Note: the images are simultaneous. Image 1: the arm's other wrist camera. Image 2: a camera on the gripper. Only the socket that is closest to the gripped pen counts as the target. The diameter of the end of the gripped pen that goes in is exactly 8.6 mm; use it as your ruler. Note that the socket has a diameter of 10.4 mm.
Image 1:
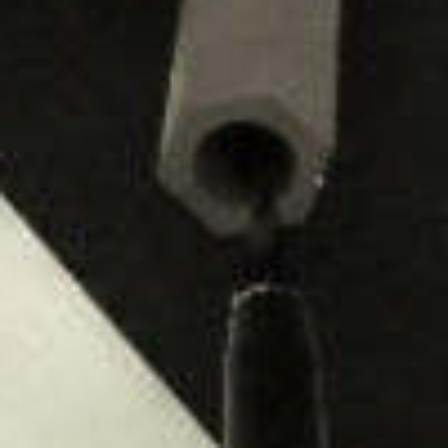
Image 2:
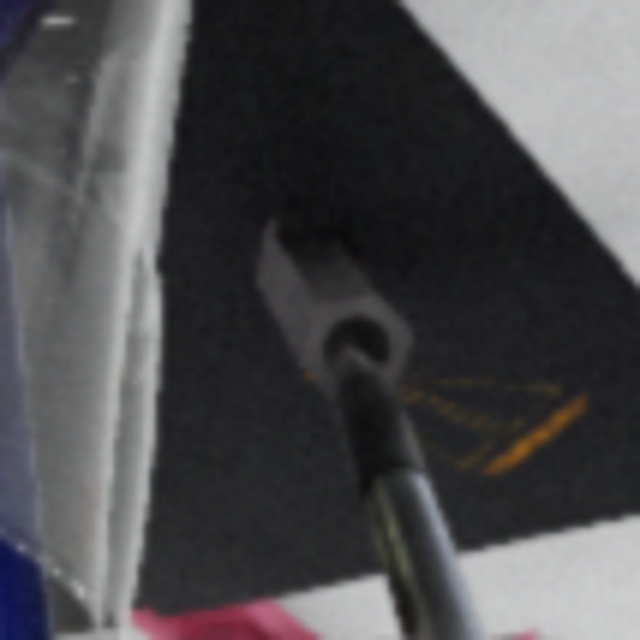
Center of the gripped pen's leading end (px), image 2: [347, 351]
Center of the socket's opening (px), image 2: [356, 349]
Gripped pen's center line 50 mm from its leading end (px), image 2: [382, 452]
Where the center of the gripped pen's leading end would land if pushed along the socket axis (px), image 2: [342, 343]
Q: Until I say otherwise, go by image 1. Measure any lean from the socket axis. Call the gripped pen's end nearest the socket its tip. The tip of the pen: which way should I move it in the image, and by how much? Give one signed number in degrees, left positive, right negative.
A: -4°
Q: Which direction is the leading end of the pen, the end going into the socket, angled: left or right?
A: left
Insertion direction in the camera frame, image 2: [-0.07, -0.32, 0.94]
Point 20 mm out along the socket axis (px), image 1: [233, 282]
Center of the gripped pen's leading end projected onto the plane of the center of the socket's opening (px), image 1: [266, 171]
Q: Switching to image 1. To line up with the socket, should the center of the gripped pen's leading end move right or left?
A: Left
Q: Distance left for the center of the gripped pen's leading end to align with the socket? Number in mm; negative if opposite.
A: 2.2
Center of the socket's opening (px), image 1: [244, 165]
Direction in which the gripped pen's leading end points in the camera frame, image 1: [-0.03, -0.56, 0.83]
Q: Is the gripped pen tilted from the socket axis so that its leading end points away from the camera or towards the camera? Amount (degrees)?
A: Away, 1°
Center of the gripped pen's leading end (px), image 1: [264, 198]
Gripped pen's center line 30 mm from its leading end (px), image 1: [272, 386]
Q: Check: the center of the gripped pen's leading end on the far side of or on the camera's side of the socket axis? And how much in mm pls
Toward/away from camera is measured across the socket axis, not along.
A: Far side, 0.6 mm
